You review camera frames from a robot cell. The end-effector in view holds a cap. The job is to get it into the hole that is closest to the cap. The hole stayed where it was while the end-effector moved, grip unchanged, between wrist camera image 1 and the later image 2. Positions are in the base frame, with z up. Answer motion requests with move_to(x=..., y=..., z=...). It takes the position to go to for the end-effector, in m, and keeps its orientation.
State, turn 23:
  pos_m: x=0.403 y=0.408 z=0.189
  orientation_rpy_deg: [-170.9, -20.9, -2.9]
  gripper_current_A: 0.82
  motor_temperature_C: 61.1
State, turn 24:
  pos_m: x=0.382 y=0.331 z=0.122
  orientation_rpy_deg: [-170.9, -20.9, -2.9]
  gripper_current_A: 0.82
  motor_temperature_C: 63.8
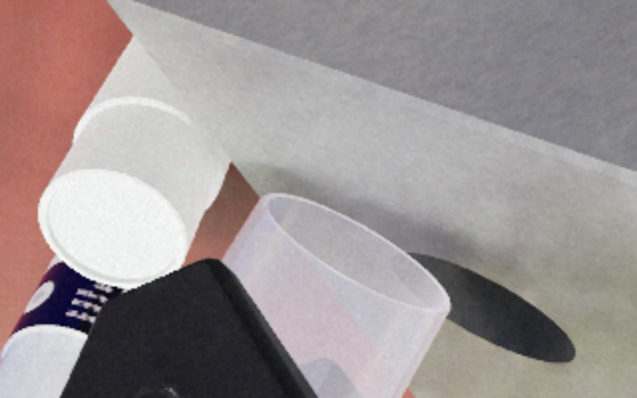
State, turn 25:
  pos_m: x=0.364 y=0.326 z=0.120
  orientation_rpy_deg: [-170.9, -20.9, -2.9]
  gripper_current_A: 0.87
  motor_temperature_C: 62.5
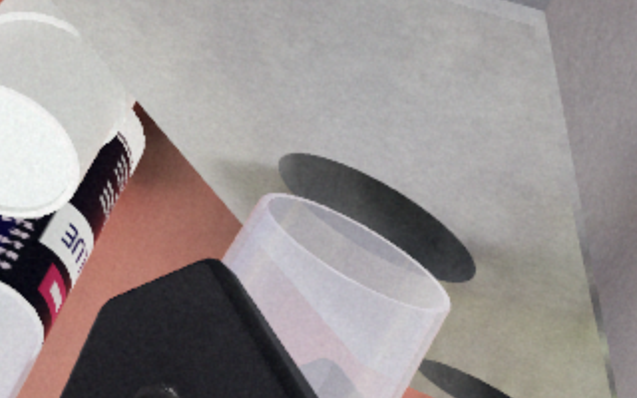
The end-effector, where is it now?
x=0.364 y=0.326 z=0.120
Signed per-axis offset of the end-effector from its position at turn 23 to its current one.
x=-0.039 y=-0.082 z=-0.069
